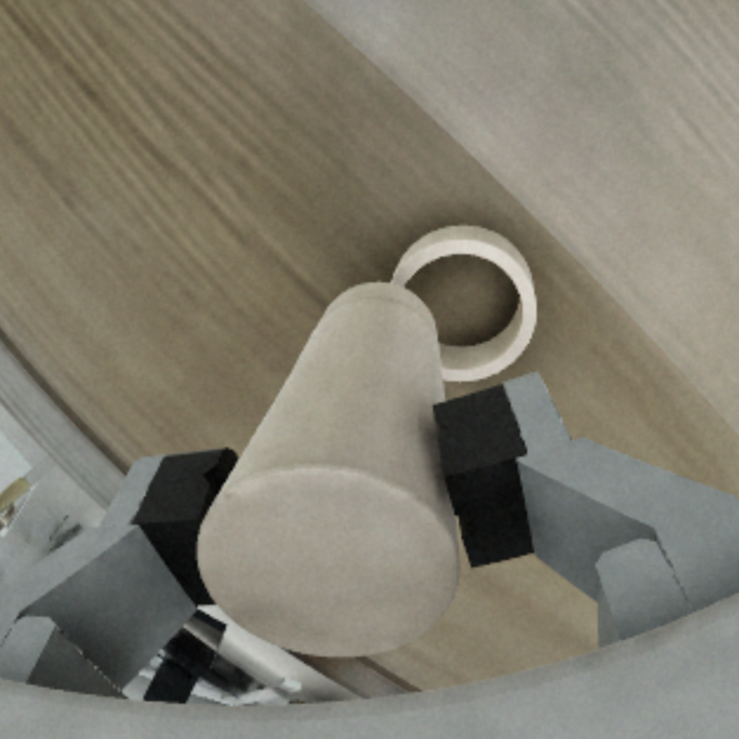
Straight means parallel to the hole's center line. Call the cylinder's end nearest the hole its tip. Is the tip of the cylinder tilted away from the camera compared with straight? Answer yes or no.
yes
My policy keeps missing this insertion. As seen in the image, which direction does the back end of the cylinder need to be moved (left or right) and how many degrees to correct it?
Left, 4.9 degrees
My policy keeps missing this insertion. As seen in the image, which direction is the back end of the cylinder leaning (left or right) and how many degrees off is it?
Right, 4.9 degrees
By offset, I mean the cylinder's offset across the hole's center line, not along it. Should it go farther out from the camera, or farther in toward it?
Farther in toward the camera, 6.3 mm.
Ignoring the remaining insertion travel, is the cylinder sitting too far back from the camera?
Yes.
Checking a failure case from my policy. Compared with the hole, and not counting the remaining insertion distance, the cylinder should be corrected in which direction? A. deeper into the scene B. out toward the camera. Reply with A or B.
B
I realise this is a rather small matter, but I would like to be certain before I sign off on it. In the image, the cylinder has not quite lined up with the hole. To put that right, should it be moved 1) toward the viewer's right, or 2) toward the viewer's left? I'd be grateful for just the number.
1
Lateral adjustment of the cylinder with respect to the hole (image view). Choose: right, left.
Right
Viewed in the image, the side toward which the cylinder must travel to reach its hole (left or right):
Right
